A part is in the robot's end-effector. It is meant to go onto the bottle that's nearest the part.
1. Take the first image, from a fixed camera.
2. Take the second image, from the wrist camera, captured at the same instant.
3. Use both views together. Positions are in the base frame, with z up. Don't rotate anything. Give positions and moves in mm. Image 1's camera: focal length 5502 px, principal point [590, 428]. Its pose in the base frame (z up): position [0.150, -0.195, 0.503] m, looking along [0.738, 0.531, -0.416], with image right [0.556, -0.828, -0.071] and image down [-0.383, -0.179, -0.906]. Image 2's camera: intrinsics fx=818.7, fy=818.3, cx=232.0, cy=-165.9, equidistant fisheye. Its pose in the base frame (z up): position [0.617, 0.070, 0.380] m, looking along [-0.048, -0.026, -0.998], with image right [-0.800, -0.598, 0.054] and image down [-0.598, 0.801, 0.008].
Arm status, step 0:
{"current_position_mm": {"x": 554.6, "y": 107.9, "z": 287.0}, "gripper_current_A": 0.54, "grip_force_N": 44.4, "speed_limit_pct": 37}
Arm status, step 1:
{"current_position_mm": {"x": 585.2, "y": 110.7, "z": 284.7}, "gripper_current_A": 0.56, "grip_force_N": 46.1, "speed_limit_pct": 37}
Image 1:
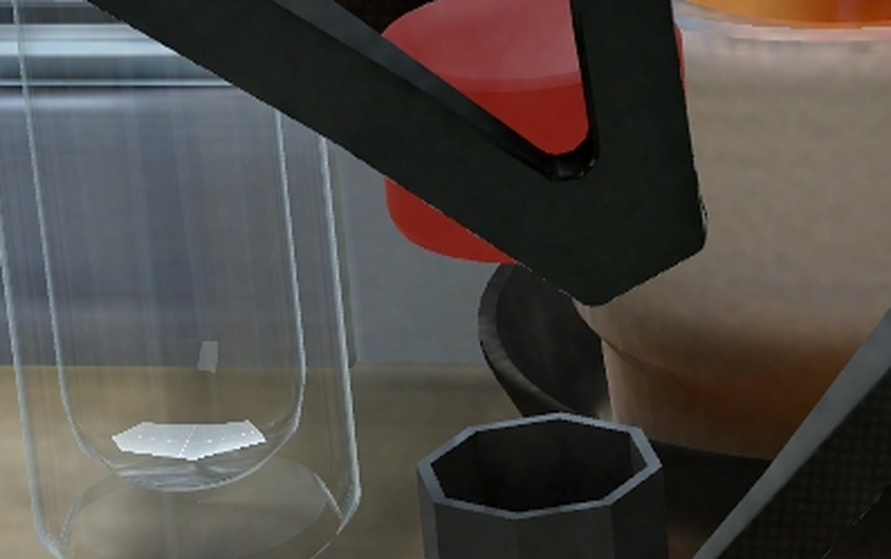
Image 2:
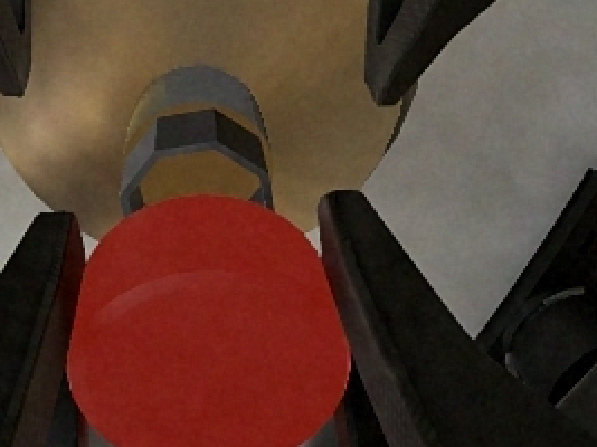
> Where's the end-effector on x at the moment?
585.2
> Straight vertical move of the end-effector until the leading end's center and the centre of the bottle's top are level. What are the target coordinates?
{"x": 585.2, "y": 110.7, "z": 255.4}
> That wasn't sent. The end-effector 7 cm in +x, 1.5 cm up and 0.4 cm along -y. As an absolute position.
{"x": 655.2, "y": 106.7, "z": 299.7}
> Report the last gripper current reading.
0.56 A
